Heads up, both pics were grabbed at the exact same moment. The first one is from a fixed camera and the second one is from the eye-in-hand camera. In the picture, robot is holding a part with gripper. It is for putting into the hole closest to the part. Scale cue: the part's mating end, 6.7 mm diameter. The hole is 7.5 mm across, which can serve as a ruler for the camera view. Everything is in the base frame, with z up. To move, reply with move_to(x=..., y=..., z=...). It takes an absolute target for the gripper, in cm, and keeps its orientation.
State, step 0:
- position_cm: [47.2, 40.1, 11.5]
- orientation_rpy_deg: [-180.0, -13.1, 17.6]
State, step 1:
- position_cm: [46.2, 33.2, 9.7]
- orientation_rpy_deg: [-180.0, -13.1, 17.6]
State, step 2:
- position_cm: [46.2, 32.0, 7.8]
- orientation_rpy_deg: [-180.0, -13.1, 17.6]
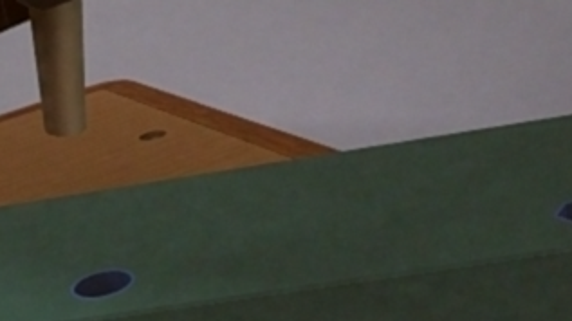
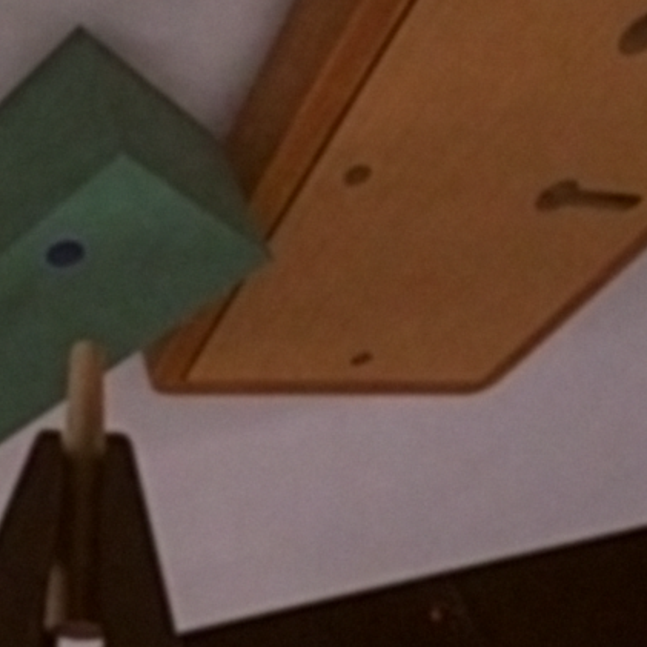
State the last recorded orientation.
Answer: [-180.0, -13.1, 17.6]

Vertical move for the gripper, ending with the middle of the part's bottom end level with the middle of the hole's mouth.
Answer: move_to(x=46.2, y=32.0, z=5.7)
